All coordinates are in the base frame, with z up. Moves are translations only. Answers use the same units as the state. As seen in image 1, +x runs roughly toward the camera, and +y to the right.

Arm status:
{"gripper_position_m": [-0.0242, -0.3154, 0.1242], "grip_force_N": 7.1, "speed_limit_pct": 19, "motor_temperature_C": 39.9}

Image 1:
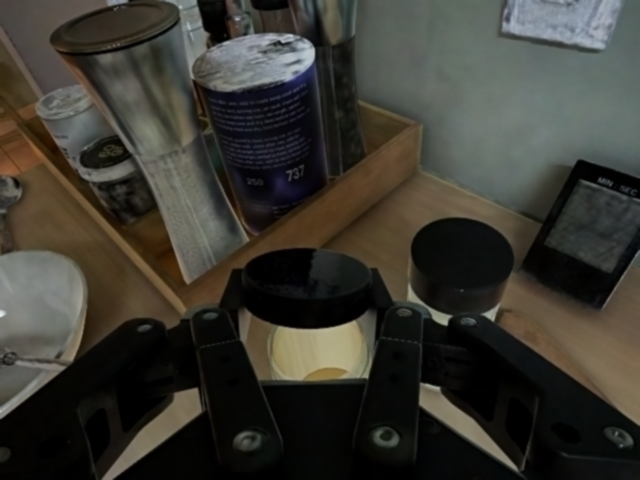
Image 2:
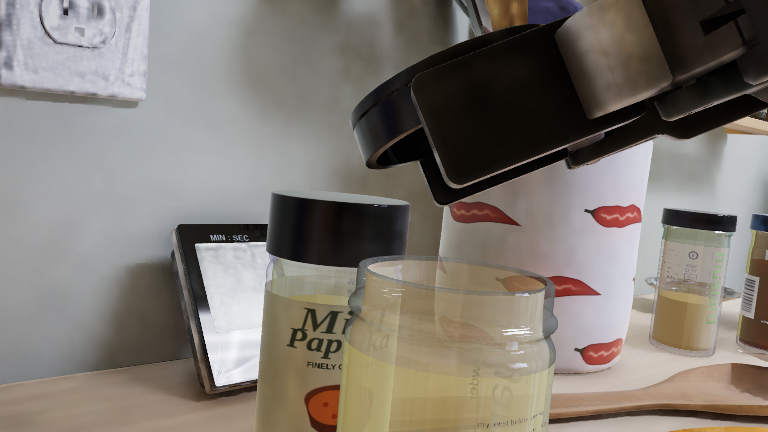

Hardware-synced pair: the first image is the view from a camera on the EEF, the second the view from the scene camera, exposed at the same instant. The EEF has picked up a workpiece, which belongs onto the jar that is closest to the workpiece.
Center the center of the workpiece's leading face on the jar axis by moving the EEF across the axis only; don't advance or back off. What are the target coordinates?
[-0.0240, -0.3153, 0.1242]
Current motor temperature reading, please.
39.9 C
